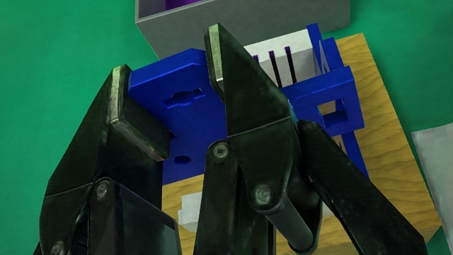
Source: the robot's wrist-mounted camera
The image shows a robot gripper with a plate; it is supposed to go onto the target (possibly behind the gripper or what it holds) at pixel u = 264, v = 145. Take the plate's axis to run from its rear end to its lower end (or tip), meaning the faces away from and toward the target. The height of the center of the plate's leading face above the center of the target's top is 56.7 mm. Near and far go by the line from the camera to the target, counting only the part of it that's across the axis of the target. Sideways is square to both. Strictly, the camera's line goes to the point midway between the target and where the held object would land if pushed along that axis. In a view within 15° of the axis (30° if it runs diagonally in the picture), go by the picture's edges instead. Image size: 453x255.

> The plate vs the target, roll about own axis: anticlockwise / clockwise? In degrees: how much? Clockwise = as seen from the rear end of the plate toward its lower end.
1° clockwise
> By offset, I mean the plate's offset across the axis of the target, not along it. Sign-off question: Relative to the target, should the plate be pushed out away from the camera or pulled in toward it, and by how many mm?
Out away from the camera, 29.6 mm
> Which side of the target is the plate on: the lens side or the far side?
the lens side
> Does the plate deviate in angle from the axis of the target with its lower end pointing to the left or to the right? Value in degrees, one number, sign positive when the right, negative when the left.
+7
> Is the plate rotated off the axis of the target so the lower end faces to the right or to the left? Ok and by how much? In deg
7° right
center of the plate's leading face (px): (242, 156)
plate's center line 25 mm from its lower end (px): (218, 130)
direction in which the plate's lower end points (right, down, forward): [0.39, 0.44, 0.81]
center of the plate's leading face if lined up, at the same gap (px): (241, 93)
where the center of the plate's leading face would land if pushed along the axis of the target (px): (267, 198)
